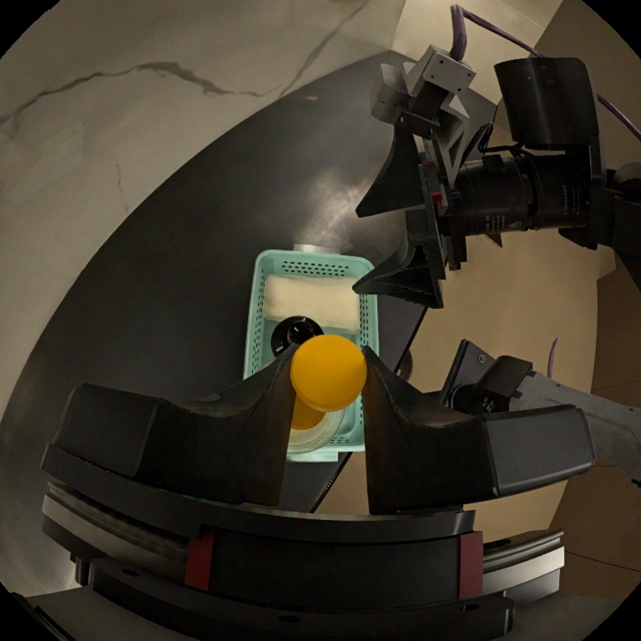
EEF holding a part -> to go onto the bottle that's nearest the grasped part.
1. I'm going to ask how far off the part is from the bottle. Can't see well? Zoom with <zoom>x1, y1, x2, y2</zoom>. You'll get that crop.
<zoom>250, 320, 390, 460</zoom>
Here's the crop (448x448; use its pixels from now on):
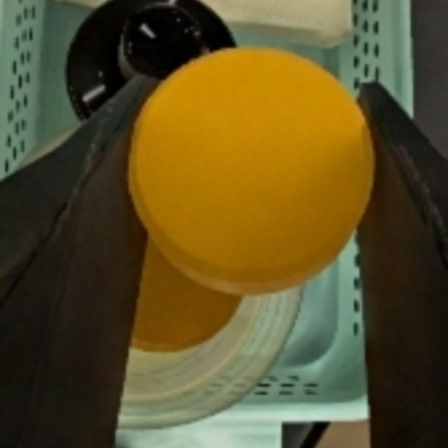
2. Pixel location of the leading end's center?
[251, 185]
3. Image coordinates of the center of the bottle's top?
[164, 266]
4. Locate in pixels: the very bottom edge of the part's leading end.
[252, 296]
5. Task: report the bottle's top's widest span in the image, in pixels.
162 px
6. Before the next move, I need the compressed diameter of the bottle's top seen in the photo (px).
156 px
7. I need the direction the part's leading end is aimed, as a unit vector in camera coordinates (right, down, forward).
[0.04, 0.43, 0.90]
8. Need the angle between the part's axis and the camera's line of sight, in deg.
14°
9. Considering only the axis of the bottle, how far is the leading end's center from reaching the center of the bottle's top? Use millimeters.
Unclear when looking along the axis: about 10 to 26 mm. A side view would help.
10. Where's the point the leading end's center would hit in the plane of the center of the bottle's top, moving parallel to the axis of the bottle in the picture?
[229, 199]
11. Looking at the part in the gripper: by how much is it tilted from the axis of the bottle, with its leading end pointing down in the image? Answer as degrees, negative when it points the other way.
8
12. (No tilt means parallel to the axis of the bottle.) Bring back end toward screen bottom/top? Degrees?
Toward screen bottom, 8°
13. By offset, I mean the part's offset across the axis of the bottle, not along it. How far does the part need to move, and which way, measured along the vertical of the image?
11.5 mm toward the bottom
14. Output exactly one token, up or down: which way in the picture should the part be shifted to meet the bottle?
down
